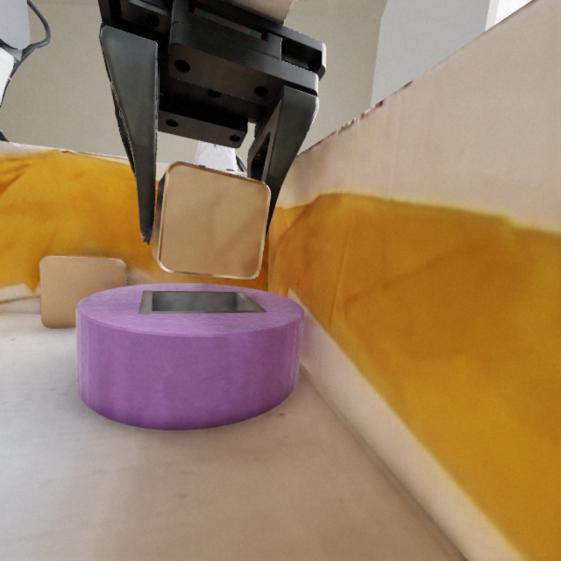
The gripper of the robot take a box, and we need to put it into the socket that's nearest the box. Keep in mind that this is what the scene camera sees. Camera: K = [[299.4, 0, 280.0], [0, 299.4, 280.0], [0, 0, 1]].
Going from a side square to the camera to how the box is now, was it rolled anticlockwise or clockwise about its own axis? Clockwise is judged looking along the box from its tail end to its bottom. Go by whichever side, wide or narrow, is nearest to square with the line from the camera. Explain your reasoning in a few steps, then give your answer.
Across its bottom, its midline runs from x=157, y=268 to x=242, y=276
Square to the camera, that would run from x=158, y=267 to x=244, y=277
So it's rolled about 12° anticlockwise
Answer: anticlockwise
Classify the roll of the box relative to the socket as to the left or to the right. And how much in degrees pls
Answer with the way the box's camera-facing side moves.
right, 3°
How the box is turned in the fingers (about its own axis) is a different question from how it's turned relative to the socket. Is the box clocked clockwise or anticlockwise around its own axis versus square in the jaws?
anticlockwise
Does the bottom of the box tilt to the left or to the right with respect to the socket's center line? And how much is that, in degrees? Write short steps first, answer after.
Bottom at x=202, y=272
30 mm back along its center line: x=209, y=212
If it were straight, that would be at x=205, y=211
The difference has a component of 4.0 px to the right
At about 2.11 px/mm, that's 4.0 / 2.11 = 1.9 mm
Its tail end leans asin(1.9 / 30) = 4° that way, so its bottom points to the left
Answer: left, 4°
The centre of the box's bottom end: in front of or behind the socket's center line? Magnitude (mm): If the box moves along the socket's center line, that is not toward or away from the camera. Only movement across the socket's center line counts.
Hard to tell from this view: somewhere between 6.0 mm in front and 4.0 mm behind. I'd look again from closer, or from another side.
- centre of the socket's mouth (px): x=201, y=300
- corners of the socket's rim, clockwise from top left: x=152, y=292, x=236, y=293, x=256, y=310, x=150, y=311
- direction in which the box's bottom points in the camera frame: [-0.14, 0.98, 0.11]
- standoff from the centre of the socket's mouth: 15.3 mm
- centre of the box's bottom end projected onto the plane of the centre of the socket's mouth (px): x=201, y=302
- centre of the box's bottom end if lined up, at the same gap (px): x=202, y=271
